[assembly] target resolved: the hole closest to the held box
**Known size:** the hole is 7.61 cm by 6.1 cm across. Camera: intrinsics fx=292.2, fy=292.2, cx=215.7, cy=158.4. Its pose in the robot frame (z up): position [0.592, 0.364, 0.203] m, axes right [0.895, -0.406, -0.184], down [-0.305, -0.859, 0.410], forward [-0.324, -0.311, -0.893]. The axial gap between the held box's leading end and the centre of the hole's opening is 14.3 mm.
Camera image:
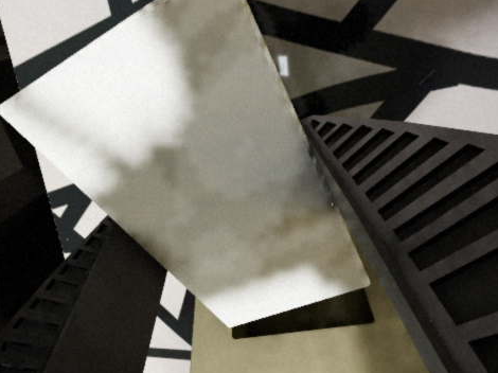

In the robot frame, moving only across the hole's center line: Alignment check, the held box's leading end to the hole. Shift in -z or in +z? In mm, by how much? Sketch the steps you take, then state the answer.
Move right ≈ -0.5 mm, along [0.93, 0.13, -0.35]
Move away from the camera ≈ 0.1 mm, along [-0.37, 0.33, -0.87]
z: -0.5 × -0.35 + 0.1 × -0.87 = 0.1 mm
=> 0.1 mm +z
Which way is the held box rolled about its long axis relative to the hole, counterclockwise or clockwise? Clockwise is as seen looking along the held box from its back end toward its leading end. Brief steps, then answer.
Across its leading end, its midline runs from [224, 255] to [335, 213]
Matched to the hole, that would run from [224, 249] to [337, 219]
So it's rolled about 7° counterclockwise
=> counterclockwise
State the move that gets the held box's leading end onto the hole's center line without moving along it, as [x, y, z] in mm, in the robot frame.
[-0.5, 0.0, 0.1]
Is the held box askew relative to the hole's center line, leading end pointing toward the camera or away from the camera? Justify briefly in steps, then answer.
Leading end at [277, 235]
50 mm back along its center line: [229, 161]
If it were straight, that would be at [235, 169]
The difference has a component of 11.1 px away from the camera
At about 1.66 px/mm, that's 11.1 / 1.66 = 6.7 mm
Its back end leans asin(6.7 / 50) = 8° that way, so its leading end points toward the camera
=> toward
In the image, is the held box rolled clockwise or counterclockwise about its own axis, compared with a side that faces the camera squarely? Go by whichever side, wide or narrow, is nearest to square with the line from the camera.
clockwise
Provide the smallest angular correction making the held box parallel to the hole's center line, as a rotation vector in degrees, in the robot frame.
[7, 1, -3]
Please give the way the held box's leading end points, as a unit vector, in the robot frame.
[0.06, -0.97, -0.24]
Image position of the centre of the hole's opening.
[284, 249]
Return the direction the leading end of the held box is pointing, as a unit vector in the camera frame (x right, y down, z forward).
[0.49, 0.72, 0.50]
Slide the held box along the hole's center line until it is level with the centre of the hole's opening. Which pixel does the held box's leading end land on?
[285, 249]
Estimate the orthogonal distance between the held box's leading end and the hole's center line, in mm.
0.5
